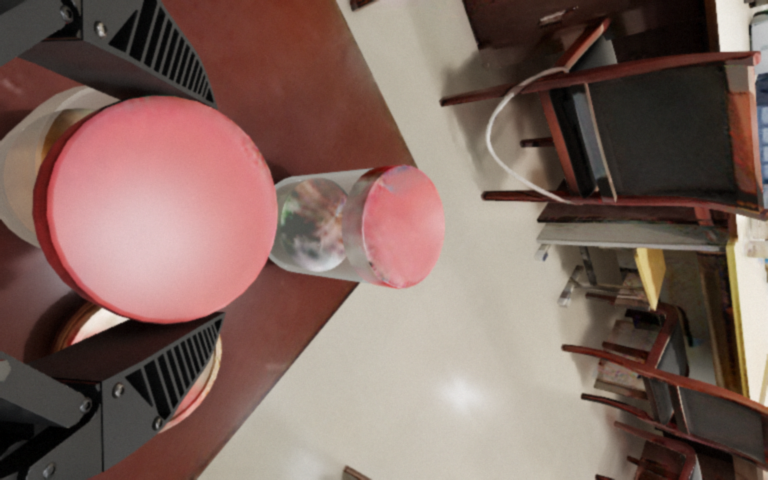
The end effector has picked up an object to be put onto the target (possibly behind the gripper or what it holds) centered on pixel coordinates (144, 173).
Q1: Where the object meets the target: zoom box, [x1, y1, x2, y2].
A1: [0, 10, 410, 420]
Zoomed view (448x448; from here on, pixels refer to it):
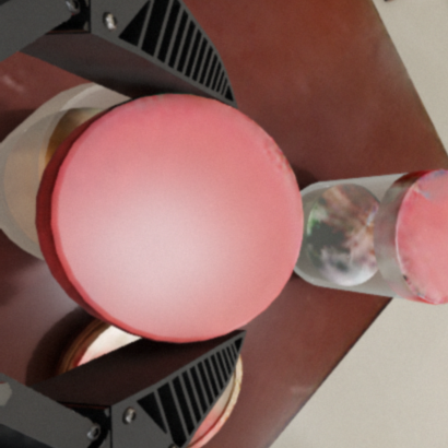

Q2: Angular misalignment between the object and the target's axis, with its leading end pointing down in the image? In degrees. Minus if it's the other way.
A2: -1
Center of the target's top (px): x=157, y=178
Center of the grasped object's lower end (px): x=177, y=219
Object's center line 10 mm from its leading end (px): x=191, y=219
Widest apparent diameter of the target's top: 214 px
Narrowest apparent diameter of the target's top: 190 px
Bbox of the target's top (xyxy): [38, 77, 248, 274]
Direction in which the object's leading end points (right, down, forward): [-0.72, -0.05, 0.69]
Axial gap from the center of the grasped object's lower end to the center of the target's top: 16.0 mm
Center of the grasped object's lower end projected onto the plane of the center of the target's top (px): x=160, y=219
